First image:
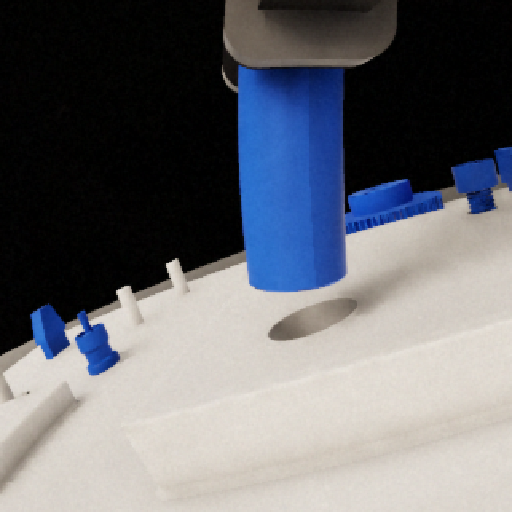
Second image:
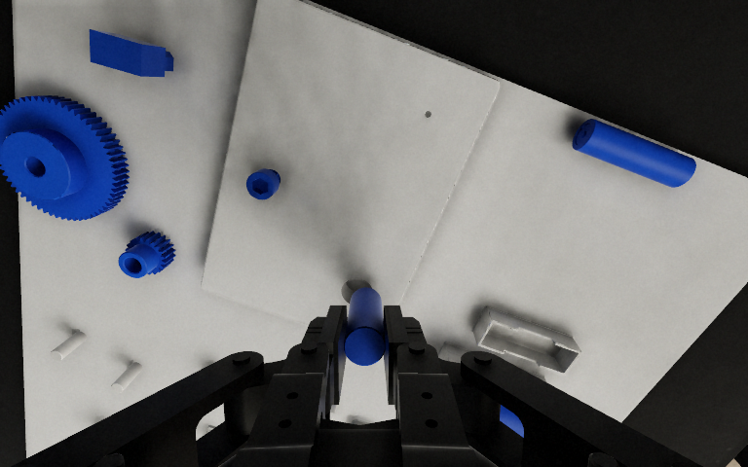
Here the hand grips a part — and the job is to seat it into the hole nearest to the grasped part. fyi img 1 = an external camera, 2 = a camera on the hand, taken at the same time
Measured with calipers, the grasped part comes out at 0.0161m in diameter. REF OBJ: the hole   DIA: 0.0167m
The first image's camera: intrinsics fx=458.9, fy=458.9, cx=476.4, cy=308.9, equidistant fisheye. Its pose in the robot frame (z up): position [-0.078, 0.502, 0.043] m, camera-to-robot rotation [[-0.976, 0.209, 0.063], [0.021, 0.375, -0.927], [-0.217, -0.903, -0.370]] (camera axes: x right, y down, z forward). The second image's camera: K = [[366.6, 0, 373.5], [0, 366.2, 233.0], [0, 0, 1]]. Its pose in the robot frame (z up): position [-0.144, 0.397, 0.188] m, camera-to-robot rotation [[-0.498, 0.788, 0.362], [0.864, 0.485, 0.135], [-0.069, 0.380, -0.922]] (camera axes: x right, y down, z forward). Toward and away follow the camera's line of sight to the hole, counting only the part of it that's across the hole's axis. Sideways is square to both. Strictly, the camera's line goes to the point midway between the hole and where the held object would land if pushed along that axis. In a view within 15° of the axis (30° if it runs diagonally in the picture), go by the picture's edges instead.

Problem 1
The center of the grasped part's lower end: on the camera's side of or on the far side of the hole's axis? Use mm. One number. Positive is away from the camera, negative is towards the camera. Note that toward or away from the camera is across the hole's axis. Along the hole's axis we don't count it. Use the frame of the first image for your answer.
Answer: -5.6
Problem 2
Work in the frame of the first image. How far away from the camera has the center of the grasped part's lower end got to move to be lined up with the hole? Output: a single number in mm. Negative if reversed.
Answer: 5.6
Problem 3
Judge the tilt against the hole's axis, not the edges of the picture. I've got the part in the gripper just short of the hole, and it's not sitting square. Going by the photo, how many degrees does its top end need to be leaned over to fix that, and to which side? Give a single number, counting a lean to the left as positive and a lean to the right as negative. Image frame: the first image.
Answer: 14°
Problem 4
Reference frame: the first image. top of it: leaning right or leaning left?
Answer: right
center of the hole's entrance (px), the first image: (312, 317)
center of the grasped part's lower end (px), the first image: (298, 278)
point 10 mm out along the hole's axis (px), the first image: (293, 264)
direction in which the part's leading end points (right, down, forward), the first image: [-0.02, 0.94, 0.33]
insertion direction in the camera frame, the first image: [0.22, 0.90, 0.37]
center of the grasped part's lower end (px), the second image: (365, 302)
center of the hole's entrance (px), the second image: (356, 292)
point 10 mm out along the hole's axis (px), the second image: (354, 302)
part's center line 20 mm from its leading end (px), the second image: (365, 317)
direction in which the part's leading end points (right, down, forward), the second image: [-0.01, -0.16, 0.99]
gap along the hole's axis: 8.5 mm
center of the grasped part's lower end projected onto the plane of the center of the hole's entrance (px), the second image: (367, 293)
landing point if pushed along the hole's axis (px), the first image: (315, 326)
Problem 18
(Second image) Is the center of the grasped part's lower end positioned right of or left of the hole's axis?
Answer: right
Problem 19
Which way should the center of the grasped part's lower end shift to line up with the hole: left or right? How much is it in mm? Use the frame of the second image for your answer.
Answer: 5.5 mm left
